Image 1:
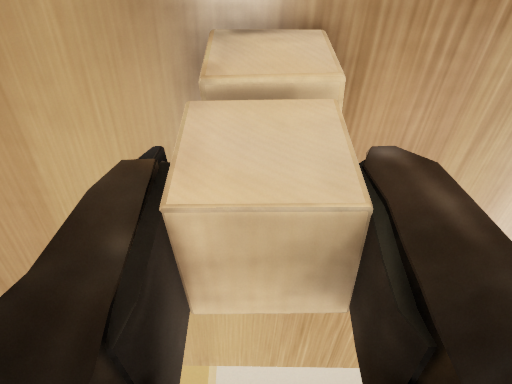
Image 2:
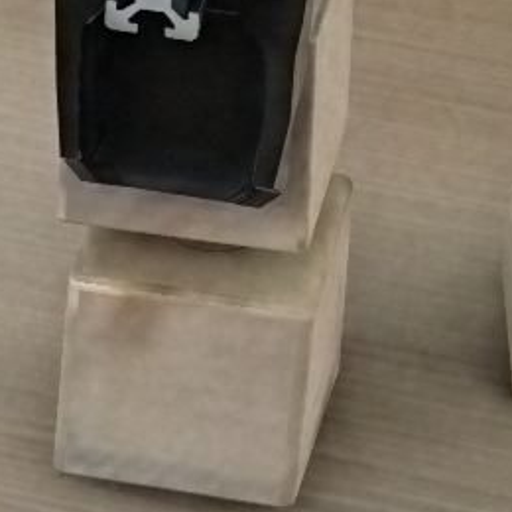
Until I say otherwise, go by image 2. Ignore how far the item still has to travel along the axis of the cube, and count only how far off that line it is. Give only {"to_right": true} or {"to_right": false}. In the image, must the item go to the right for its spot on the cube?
{"to_right": true}

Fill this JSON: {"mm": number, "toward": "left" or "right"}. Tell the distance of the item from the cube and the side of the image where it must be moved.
{"mm": 1.7, "toward": "right"}

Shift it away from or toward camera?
Toward

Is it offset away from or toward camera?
Away

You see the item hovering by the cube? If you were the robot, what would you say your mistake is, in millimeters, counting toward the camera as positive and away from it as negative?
-2.3 mm
